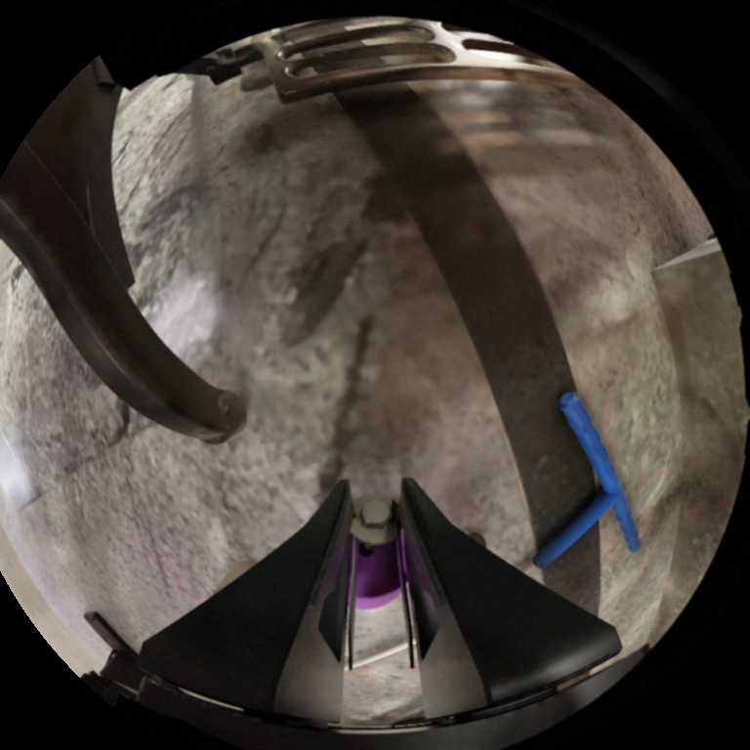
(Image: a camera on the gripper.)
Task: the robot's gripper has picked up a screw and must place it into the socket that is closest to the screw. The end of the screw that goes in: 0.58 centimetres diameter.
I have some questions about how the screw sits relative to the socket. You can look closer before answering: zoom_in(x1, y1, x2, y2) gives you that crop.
zoom_in(320, 490, 420, 590)
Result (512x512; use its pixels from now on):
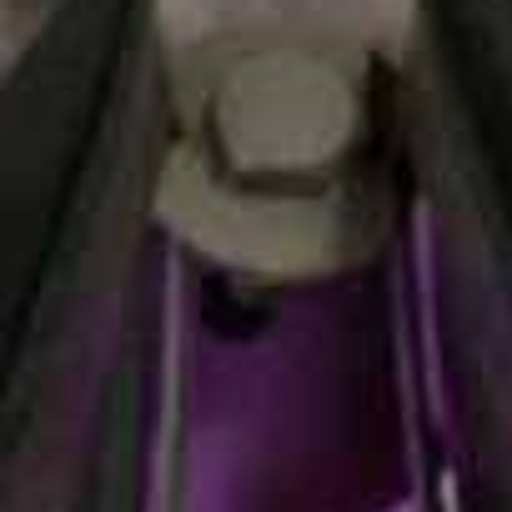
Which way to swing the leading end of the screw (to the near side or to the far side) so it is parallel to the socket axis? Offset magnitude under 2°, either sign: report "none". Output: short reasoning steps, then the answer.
Leading end at (260, 276)
20 mm back along its center line: (278, 157)
If it were straight, that would be at (277, 162)
The difference has a component of 4.9 px to the far side
At about 13.05 px/mm, that's 4.9 / 13.05 = 0.4 mm
Its tail end leans asin(0.4 / 20) = 1° that way, so its leading end points to the near side
Answer: none
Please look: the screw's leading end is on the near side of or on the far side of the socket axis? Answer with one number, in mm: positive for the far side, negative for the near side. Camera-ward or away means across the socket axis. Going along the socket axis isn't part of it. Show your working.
Leading end at (260, 276), socket at (235, 301)
Gap along the axis ≈ 1.8 mm
Pushed straight in, it lands at (258, 284)
Its miss has a component of 19.2 px to the far side
Scale that way ≈ 11.44 px/mm
Offset = 19.2 / 11.44 = 1.7 mm
Answer: +1.7
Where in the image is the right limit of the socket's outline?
(279, 306)
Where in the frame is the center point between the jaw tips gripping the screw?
(277, 20)
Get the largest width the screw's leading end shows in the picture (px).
76
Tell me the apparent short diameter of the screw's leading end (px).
65
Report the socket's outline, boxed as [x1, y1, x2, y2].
[191, 263, 279, 340]
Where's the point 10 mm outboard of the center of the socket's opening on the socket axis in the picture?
(241, 251)
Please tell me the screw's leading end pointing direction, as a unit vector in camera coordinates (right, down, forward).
[-0.07, 0.84, 0.54]
